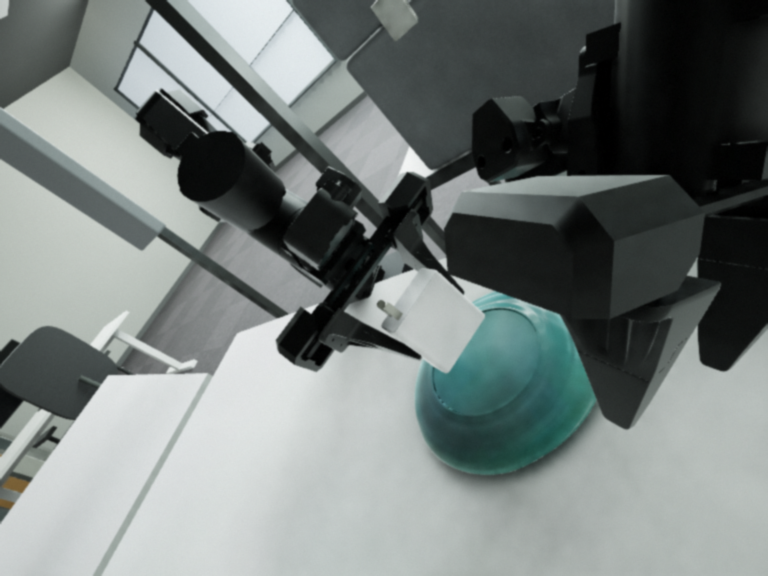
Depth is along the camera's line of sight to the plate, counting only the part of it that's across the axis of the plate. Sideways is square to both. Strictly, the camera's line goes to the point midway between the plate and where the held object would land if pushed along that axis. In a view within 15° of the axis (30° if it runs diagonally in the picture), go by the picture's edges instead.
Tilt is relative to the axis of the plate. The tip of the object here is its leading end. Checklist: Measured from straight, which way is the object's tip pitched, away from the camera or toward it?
The tip is pitched 5° toward the camera.
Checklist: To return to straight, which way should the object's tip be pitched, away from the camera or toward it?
The tip should be pitched 5° away from the camera.
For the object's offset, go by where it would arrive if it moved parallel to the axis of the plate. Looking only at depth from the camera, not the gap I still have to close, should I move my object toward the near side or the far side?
Toward the near side.
